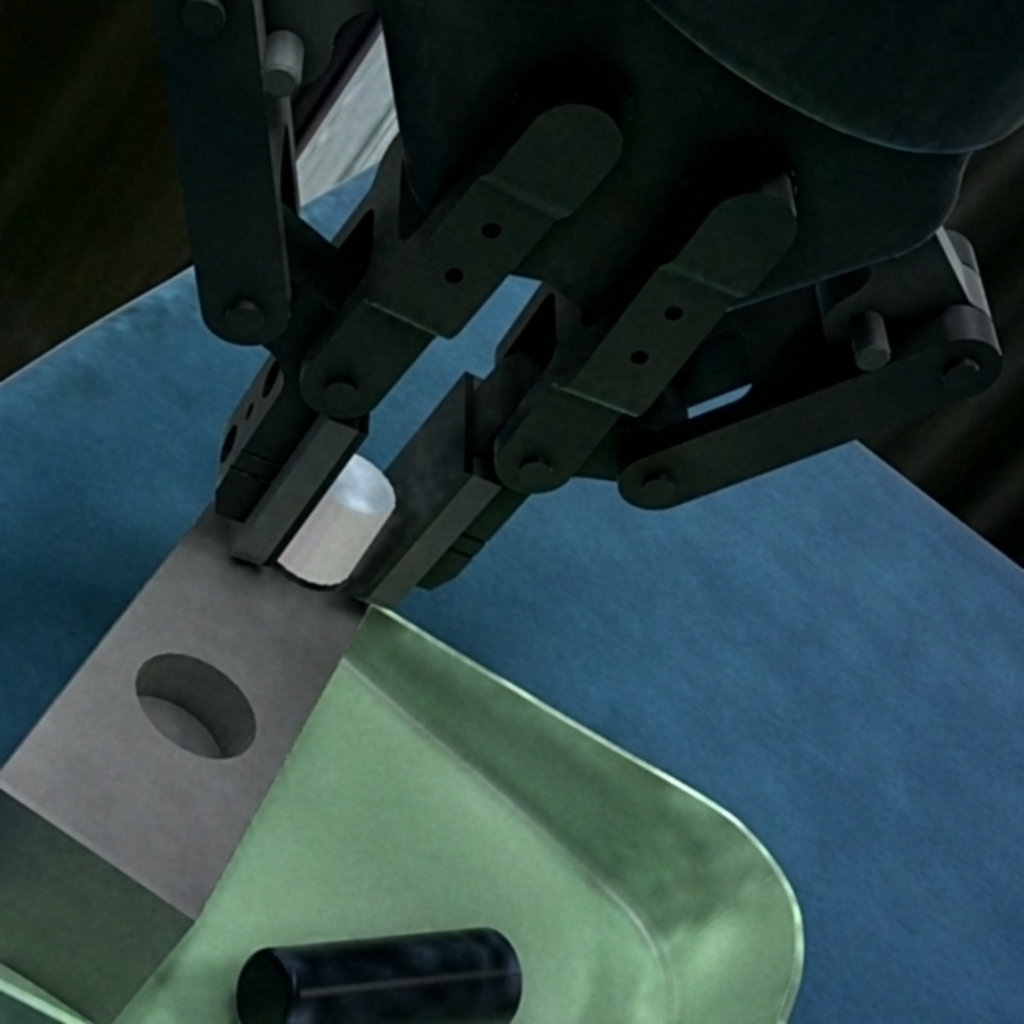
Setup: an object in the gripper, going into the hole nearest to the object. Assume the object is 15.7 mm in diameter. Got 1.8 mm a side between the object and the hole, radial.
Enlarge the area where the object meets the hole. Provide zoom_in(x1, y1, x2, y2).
zoom_in(190, 400, 440, 650)
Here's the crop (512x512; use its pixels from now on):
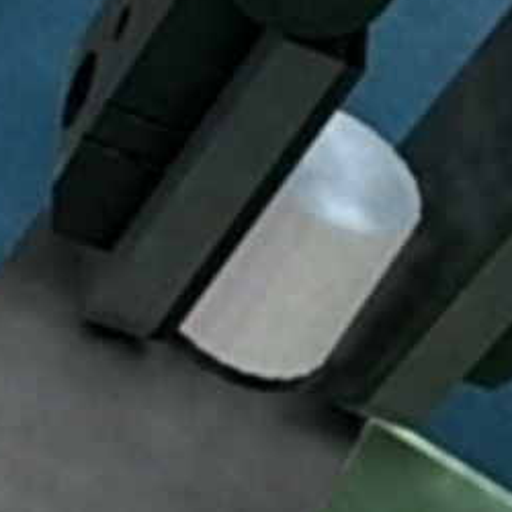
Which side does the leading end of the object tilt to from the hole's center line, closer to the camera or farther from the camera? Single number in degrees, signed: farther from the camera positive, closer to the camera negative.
1
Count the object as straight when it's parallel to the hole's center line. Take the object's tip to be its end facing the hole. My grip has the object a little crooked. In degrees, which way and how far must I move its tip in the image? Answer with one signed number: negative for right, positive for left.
3°
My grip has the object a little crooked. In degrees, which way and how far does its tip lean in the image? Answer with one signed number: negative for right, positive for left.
-3°
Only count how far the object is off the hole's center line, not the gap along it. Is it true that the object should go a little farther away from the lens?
Yes
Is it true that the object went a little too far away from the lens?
No
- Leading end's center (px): x=240, y=308
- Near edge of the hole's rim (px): x=185, y=357
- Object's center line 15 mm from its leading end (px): x=327, y=175
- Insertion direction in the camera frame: [-0.56, 0.68, 0.47]
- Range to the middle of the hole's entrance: 31.6 cm
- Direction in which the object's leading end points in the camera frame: [-0.51, 0.70, 0.50]
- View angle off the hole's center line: 57 degrees
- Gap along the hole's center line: 2 mm
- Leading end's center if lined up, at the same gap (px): x=239, y=285
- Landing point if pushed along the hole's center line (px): x=226, y=326
